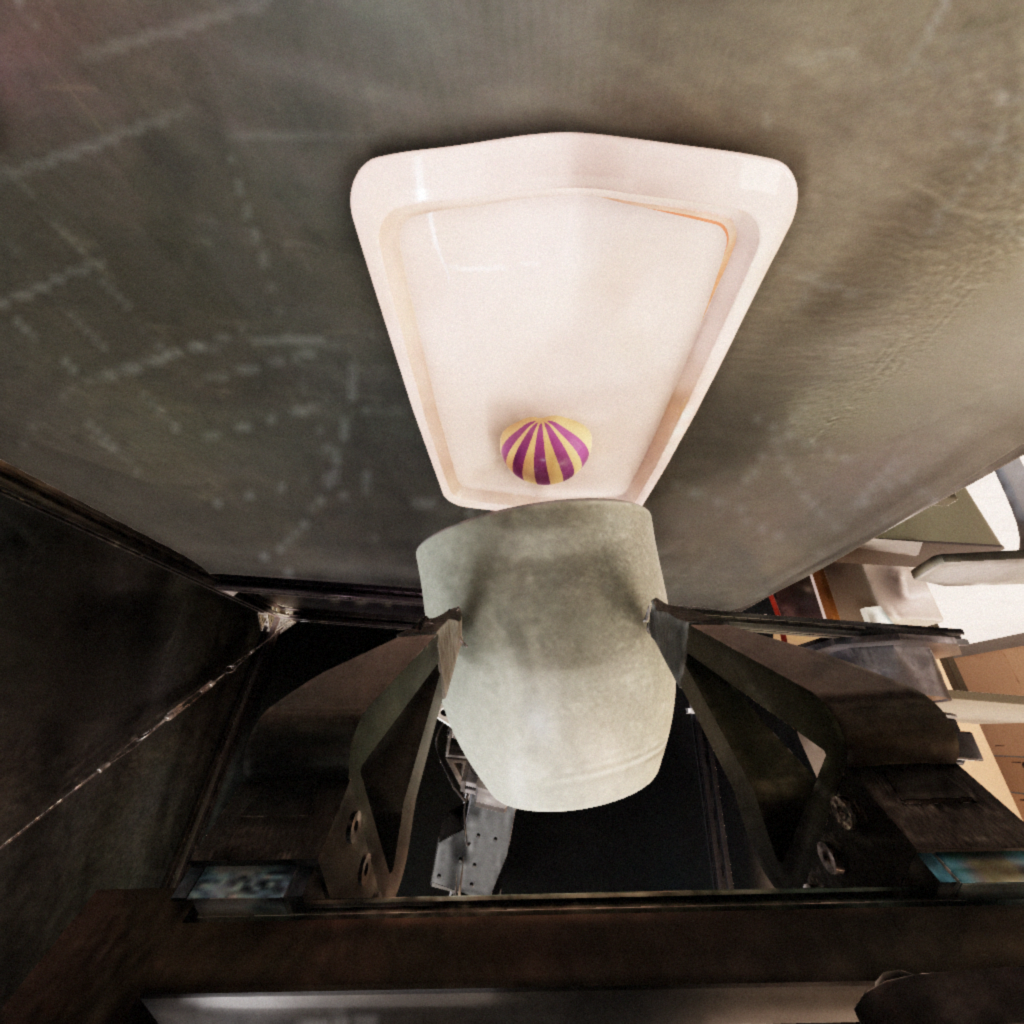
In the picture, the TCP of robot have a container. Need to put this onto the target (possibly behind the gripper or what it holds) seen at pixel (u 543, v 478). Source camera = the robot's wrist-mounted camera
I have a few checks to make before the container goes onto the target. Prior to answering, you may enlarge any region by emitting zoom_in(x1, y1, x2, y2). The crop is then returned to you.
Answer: zoom_in(350, 340, 670, 660)
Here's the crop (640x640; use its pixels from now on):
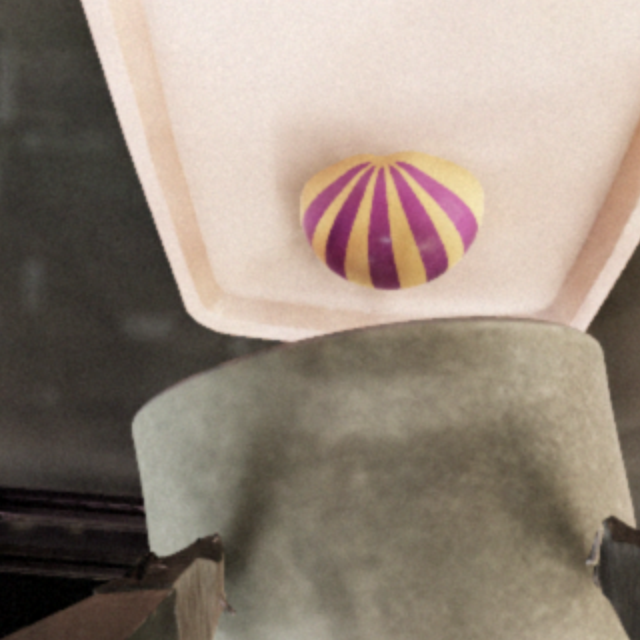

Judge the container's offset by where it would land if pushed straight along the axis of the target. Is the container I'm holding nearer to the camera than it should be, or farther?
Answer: It's farther than it should be.

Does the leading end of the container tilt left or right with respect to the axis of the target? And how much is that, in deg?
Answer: Left, 13°

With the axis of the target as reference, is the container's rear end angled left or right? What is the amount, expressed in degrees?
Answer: Right, 13°

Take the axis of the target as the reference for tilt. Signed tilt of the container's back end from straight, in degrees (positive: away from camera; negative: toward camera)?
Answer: +12°

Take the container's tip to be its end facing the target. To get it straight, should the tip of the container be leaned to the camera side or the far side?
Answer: Lean it 12° to the far side.

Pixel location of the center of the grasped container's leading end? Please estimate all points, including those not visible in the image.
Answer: [368, 398]

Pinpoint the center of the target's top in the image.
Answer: [387, 277]

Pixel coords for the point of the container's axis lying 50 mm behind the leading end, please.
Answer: [400, 589]

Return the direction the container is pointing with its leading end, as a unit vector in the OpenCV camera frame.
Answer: [-0.14, -0.94, 0.32]

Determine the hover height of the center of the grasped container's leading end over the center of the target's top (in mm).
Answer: 38.7 mm

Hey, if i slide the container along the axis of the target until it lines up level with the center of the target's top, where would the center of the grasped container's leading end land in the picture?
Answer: [375, 282]

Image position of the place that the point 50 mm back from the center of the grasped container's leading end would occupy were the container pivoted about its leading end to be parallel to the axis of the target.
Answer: [356, 585]
